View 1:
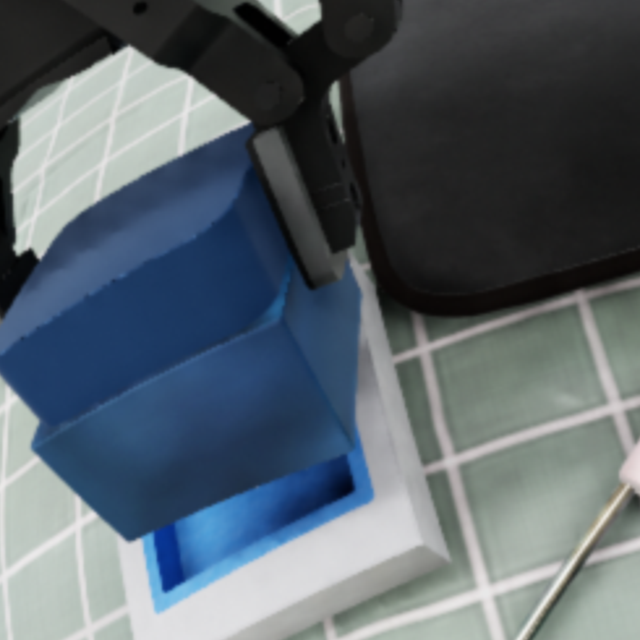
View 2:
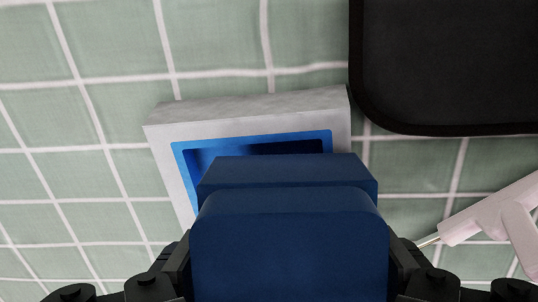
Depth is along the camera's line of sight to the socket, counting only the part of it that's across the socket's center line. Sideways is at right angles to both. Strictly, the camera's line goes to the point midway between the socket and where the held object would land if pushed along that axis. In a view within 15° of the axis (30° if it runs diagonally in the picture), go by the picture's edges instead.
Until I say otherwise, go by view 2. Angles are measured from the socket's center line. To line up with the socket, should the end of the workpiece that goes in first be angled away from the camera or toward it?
toward
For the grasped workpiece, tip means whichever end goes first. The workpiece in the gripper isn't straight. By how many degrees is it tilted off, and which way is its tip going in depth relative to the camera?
21°, tip away from the camera
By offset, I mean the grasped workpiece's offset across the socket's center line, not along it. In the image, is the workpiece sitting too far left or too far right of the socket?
Right
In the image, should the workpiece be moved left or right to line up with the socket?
Left
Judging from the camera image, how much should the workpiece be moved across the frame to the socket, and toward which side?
13.4 mm toward the left
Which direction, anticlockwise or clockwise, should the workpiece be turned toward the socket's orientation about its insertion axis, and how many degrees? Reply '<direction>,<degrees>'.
anticlockwise,5
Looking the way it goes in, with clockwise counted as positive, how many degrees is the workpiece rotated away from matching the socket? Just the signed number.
+5
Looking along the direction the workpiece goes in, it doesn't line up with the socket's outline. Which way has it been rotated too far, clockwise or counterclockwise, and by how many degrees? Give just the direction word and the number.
clockwise 5
